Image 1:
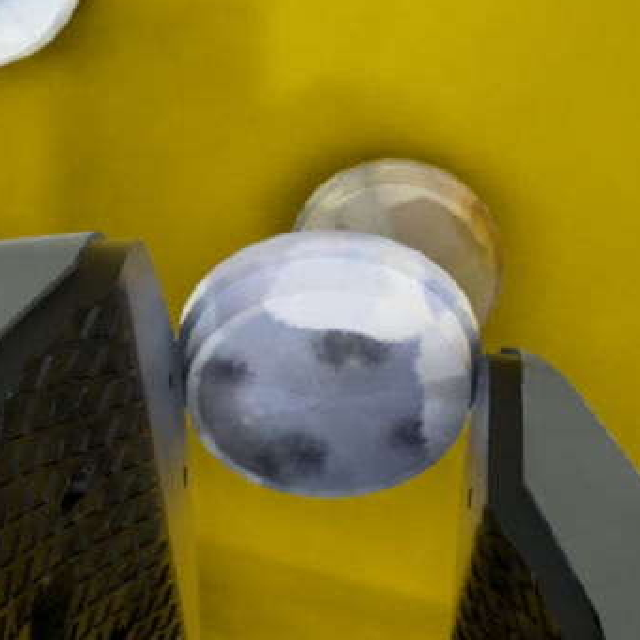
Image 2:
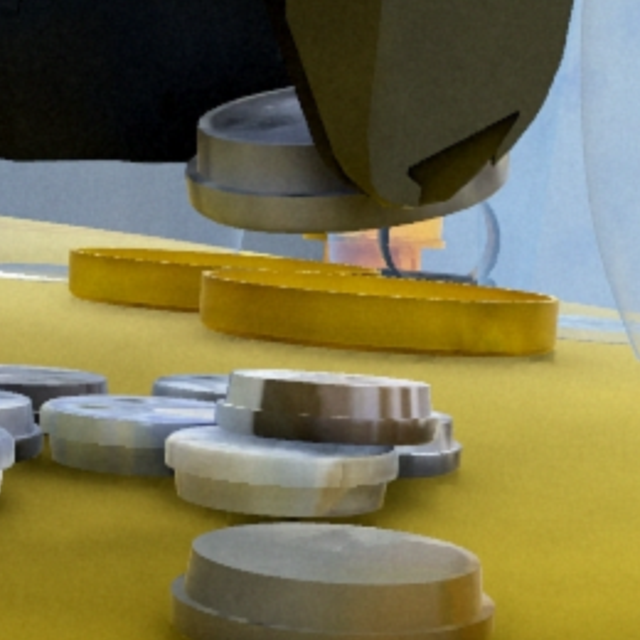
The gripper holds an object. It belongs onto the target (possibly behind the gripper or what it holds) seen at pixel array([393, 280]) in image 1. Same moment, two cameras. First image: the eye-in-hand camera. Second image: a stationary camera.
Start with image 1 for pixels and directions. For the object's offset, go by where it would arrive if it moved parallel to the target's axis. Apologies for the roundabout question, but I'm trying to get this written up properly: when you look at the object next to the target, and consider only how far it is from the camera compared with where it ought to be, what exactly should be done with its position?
Move it farther from the camera
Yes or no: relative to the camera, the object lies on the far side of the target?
No
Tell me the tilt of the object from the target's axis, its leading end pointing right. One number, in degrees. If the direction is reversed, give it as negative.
-5
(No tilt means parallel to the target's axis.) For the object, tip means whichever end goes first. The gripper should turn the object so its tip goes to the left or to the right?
So the tip goes to the right.
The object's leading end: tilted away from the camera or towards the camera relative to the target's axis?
towards
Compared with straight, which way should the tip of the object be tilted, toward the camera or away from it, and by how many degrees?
Away from the camera, 16°
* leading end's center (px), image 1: (327, 348)
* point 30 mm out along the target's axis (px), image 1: (391, 406)
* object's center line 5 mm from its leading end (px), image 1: (327, 389)
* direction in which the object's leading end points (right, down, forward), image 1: [0.01, -0.54, 0.84]
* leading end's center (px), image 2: (351, 190)
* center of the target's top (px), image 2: (337, 550)
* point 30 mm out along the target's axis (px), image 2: (360, 169)
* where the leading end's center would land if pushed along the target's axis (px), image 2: (330, 533)
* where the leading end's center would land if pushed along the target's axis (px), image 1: (345, 242)
